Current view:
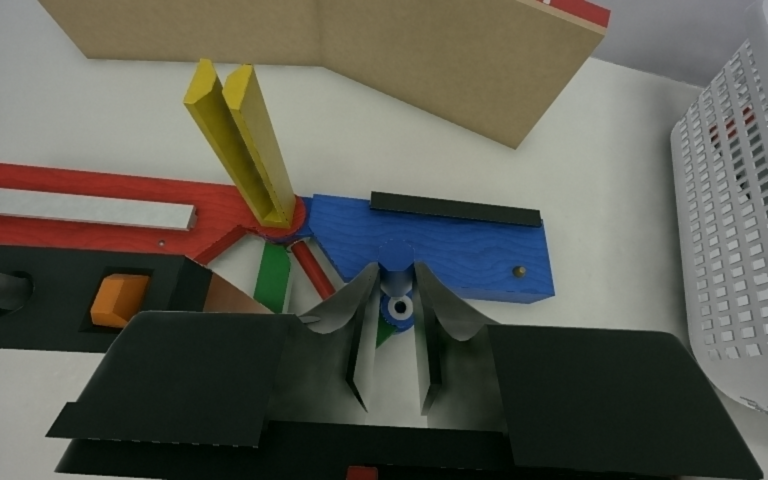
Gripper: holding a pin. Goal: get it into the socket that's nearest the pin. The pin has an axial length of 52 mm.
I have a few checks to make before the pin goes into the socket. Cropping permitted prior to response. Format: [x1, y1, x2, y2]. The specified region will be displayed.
[330, 240, 430, 340]
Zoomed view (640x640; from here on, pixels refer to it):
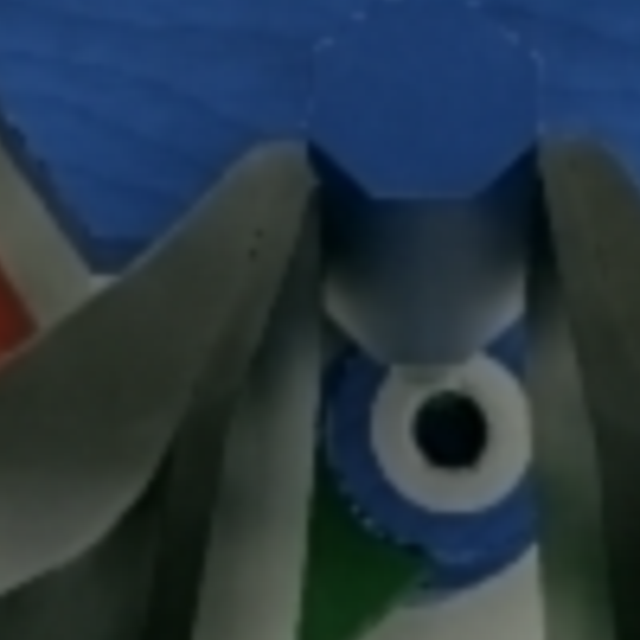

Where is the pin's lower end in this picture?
(423, 376)

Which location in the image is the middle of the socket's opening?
(452, 428)

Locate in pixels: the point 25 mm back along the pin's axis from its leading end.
(423, 262)

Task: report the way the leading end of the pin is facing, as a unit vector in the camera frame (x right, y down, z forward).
[0.03, 0.54, 0.84]

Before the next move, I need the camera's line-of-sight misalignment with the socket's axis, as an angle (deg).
14

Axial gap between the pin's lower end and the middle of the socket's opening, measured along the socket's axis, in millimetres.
Hard to tell from nearly end-on: roughly 4 to 24 mm. A look from the side would settle it.

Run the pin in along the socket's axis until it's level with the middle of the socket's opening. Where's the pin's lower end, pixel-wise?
(405, 400)

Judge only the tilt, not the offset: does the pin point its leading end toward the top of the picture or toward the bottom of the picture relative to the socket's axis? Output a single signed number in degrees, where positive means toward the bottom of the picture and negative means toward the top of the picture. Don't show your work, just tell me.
10

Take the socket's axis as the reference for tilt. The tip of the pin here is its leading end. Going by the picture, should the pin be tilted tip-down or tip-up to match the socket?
tip-up

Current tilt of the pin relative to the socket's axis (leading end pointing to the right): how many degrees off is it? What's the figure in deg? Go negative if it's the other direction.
8

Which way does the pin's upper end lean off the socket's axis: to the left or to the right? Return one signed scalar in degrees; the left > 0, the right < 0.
8

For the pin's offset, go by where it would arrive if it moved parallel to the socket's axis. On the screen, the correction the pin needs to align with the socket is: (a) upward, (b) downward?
(b) downward

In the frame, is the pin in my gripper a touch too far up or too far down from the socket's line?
up

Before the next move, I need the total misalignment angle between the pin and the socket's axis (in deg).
13
